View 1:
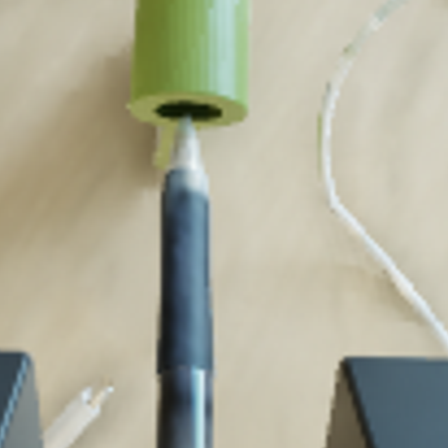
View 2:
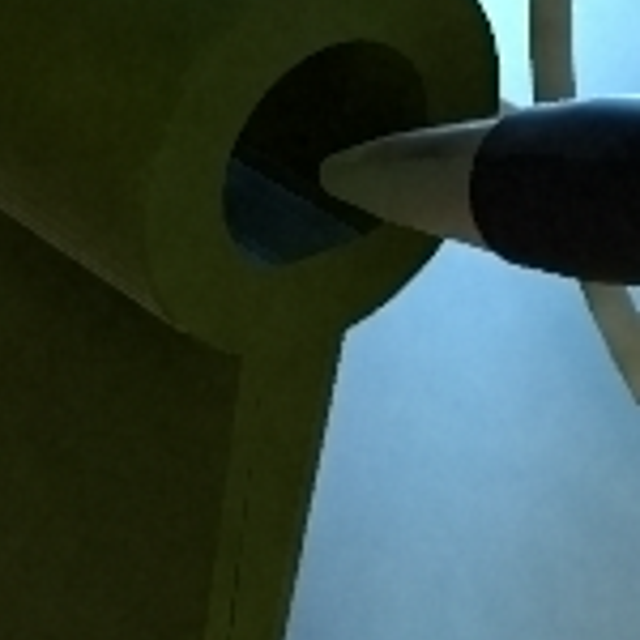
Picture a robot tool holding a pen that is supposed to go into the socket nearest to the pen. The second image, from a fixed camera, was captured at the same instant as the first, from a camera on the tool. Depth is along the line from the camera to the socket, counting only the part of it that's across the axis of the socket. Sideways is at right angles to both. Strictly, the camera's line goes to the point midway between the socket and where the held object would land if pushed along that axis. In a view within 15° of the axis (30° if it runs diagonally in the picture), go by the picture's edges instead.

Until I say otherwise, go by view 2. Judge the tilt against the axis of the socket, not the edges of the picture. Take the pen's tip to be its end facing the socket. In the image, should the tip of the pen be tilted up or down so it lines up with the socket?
up
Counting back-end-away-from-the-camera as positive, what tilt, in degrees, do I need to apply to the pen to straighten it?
12.5 degrees
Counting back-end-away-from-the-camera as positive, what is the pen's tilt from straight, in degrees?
-12.5 degrees
